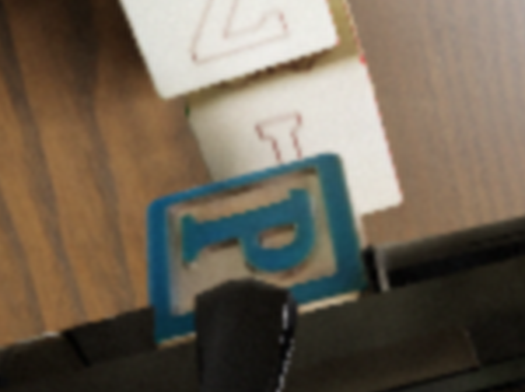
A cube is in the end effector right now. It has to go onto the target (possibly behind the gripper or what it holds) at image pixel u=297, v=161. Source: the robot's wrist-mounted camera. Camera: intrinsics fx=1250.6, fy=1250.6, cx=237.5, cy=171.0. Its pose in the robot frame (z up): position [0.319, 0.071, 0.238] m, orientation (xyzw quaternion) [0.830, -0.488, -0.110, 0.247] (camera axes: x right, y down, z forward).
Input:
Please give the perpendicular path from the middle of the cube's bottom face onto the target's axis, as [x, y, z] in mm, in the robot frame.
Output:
[5.8, -4.1, 0.0]
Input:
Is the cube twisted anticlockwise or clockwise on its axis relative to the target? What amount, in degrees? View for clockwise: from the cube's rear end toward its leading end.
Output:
0.2 degrees anticlockwise
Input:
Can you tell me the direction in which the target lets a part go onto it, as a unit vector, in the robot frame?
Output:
[0.00, 0.00, -1.00]
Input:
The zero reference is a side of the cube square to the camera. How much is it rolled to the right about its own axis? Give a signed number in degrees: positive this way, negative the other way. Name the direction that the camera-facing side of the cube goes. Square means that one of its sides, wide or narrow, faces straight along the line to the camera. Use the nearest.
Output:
-9.6
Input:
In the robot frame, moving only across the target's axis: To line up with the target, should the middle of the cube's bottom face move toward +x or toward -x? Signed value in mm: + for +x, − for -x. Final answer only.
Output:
5.8
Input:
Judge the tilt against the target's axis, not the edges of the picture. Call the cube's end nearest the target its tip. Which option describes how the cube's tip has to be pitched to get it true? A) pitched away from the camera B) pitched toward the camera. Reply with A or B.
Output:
A
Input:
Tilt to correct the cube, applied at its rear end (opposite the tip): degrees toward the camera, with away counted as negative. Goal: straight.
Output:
7.9°
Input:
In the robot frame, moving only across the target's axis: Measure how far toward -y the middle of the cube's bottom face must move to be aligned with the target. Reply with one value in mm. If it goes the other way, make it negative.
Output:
4.1
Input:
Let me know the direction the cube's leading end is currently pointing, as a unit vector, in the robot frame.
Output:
[0.11, 0.08, -0.99]
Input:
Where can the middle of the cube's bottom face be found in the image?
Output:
[268, 244]
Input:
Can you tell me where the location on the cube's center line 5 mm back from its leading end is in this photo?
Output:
[271, 267]
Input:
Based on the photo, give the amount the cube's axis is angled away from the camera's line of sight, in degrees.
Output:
42.7
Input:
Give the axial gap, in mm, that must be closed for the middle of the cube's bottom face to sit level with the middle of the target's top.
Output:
19.7 mm
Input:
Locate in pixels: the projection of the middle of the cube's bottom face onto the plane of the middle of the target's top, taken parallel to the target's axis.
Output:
[258, 177]
